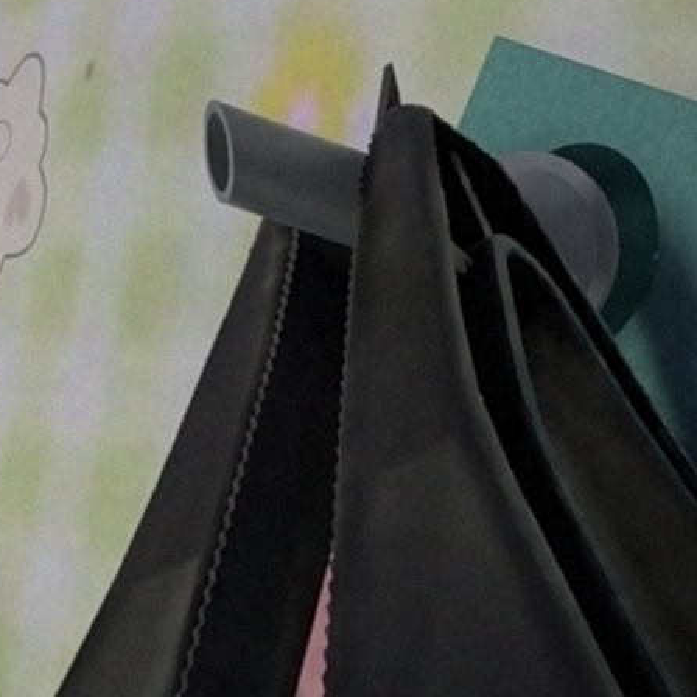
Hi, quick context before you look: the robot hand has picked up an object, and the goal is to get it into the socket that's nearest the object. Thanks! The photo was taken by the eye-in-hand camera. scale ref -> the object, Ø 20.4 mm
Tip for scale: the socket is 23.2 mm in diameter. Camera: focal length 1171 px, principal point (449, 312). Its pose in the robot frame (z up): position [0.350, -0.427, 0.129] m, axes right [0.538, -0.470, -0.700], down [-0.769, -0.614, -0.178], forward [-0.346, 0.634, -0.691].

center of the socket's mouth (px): (563, 252)
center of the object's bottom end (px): (521, 254)
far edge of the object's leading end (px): (437, 226)
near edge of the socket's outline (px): (650, 280)
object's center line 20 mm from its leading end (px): (418, 220)
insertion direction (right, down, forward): [0.70, 0.18, 0.69]
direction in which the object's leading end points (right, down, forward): [0.49, 0.10, 0.87]
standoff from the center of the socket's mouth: 6.4 mm
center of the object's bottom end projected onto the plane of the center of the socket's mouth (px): (562, 268)

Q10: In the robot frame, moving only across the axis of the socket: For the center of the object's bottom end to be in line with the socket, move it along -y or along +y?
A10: +y

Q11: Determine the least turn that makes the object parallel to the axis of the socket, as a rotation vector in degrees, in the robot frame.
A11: [-15, -7, 0]

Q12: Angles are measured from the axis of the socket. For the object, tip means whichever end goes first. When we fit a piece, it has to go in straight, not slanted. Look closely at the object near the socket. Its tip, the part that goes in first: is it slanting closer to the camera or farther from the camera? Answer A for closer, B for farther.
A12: B

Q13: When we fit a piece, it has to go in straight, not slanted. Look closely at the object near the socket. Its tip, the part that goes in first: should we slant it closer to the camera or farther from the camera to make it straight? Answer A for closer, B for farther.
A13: A

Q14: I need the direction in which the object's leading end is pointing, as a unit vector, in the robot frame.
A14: [-0.12, 0.26, -0.96]
